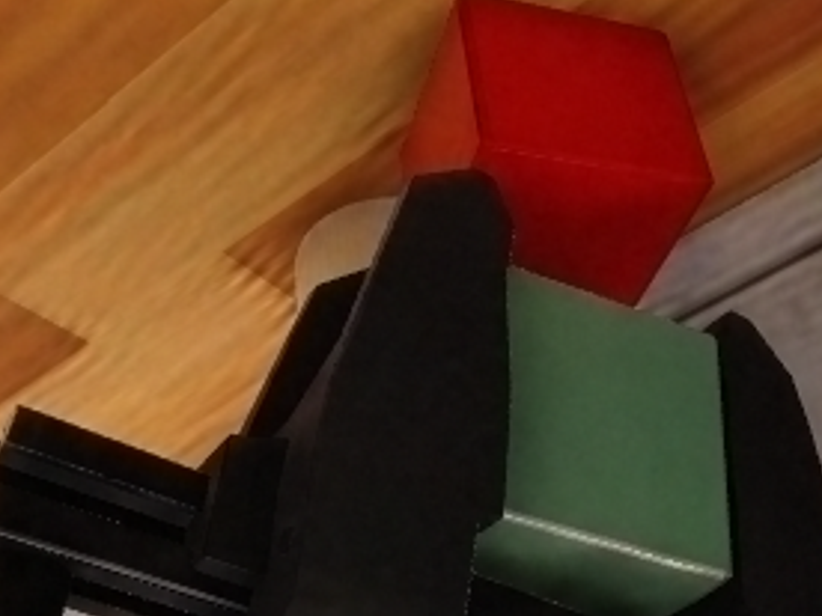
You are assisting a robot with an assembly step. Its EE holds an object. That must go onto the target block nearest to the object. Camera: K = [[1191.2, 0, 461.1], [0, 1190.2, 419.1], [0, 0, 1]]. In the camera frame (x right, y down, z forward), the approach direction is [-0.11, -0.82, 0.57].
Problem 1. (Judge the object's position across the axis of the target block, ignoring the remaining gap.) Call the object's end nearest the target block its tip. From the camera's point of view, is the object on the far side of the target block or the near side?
The near side
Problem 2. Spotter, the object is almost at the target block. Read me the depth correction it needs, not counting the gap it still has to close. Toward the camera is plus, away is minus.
-7.7 mm
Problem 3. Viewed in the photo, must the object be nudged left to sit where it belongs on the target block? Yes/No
No
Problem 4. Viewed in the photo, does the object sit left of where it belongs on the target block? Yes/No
Yes
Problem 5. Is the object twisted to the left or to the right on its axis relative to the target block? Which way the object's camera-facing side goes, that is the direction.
right
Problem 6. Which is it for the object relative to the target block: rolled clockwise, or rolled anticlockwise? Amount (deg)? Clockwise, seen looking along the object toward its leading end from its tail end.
6° clockwise
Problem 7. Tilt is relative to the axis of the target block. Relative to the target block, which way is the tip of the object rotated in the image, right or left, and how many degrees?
Right, 10 degrees
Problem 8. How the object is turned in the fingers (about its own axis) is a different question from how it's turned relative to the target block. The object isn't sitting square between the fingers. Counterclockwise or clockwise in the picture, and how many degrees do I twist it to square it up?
Clockwise, 10°
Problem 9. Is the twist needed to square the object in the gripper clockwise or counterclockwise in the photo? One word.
clockwise
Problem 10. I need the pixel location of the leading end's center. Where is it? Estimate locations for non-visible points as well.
(531, 367)
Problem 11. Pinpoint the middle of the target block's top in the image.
(560, 250)
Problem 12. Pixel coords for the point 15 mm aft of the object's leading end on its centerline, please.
(526, 483)
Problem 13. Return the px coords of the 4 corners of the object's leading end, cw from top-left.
(462, 245), (719, 334), (585, 462), (363, 396)
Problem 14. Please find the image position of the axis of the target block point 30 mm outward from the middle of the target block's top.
(602, 449)
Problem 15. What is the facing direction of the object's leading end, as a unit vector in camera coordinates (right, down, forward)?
[0.07, -0.83, 0.56]
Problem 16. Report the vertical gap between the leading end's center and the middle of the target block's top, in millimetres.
22.6
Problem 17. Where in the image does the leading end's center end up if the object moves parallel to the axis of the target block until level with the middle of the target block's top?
(505, 218)
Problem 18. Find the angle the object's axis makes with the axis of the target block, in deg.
10
